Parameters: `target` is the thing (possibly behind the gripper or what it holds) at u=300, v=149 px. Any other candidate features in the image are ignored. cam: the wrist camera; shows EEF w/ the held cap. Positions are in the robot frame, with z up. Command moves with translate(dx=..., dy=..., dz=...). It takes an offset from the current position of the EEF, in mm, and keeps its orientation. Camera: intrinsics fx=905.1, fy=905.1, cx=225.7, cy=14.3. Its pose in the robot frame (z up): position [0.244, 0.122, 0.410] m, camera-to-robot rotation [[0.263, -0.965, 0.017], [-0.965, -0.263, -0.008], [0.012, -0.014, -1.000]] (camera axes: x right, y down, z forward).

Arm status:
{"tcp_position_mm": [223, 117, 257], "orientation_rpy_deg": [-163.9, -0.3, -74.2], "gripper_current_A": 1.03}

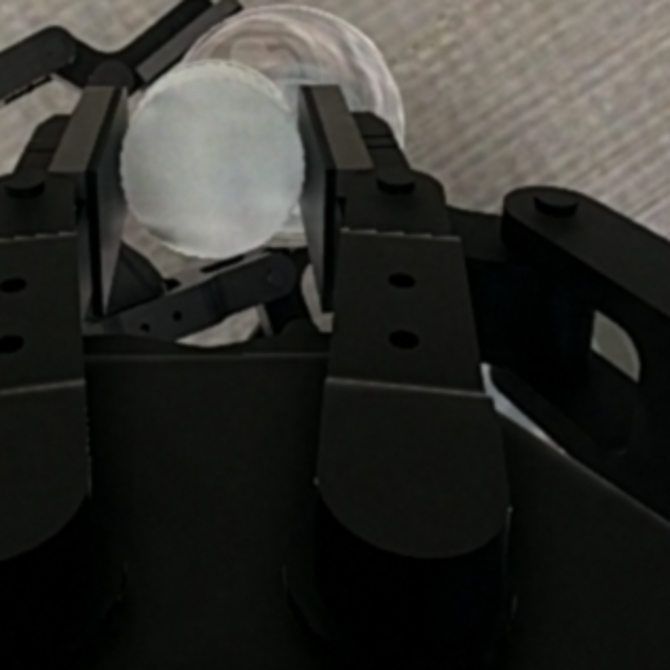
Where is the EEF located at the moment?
[223, 117, 257]
